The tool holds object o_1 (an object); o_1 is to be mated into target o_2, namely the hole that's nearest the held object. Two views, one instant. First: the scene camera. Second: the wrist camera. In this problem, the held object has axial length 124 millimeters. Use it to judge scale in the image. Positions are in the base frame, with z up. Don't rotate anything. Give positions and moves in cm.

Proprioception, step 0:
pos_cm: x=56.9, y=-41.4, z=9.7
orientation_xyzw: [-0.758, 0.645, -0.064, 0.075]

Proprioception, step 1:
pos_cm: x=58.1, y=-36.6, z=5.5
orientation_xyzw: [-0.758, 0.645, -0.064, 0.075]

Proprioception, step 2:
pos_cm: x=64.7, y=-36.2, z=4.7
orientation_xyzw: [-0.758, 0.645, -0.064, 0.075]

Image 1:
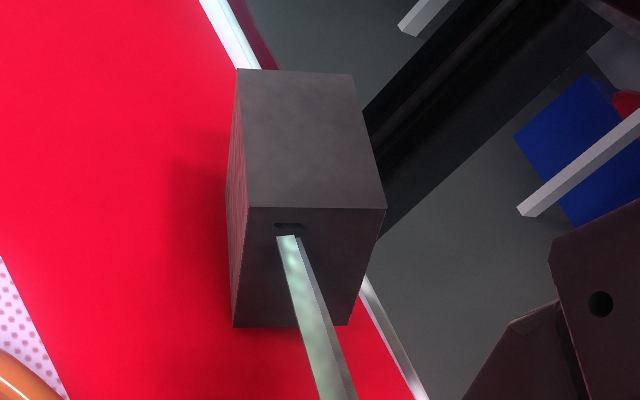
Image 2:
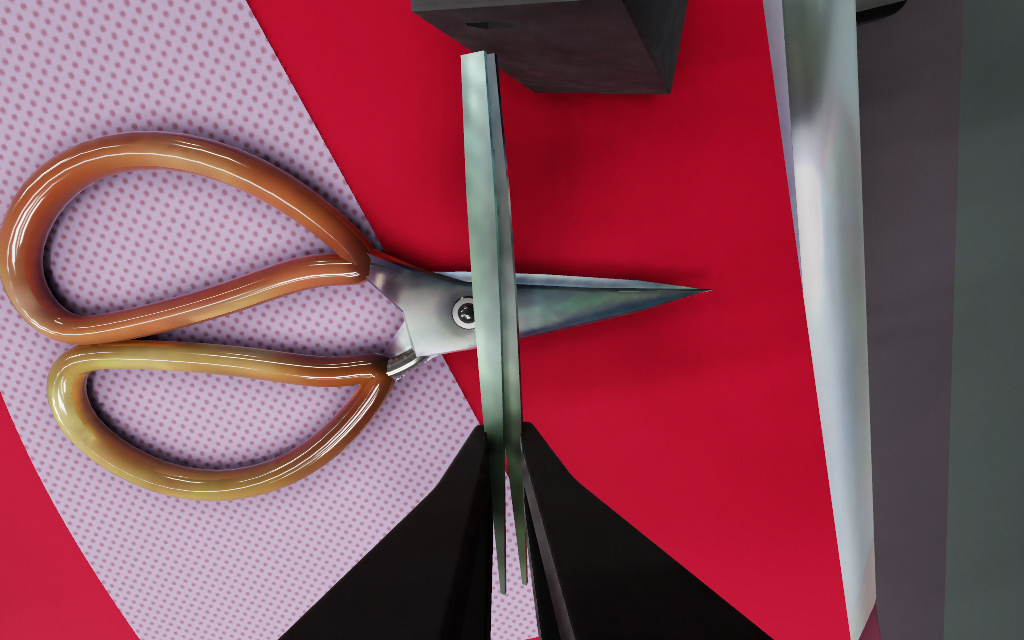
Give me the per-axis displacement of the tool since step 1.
x=6.6, y=0.4, z=-0.8
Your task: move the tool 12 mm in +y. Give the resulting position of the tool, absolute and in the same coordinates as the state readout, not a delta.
x=64.7, y=-35.0, z=4.7
